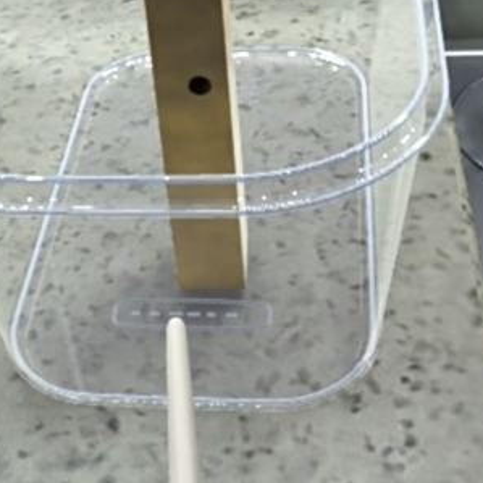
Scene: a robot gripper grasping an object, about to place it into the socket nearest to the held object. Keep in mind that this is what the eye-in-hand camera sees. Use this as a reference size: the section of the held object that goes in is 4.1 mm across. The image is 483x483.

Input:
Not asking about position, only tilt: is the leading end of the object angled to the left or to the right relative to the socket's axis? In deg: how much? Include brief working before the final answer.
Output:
Leading end at (175, 321)
30 mm back along its center line: (183, 448)
If it were straight, that would be at (162, 458)
The difference has a component of 19.8 px to the right
At about 6.22 px/mm, that's 19.8 / 6.22 = 3.2 mm
Its back end leans asin(3.2 / 30) = 6° that way, so its leading end points to the left
Final answer: 6 deg left
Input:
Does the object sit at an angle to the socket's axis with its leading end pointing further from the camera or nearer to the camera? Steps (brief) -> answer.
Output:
Leading end at (175, 321)
30 mm back along its center line: (183, 448)
If it were straight, that would be at (162, 458)
The difference has a component of 11.1 px nearer to the camera
At about 4.14 px/mm, that's 11.1 / 4.14 = 2.7 mm
Its back end leans asin(2.7 / 30) = 5° that way, so its leading end points further from the camera
Final answer: further
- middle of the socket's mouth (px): (199, 85)
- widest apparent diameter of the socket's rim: 24 px
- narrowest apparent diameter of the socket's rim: 19 px
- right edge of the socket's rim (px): (211, 86)
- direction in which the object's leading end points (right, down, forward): [0.00, -0.43, 0.90]
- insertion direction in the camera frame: [0.11, -0.50, 0.86]
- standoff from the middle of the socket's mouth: 77.7 mm
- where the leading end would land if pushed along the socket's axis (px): (199, 82)
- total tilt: 8 deg
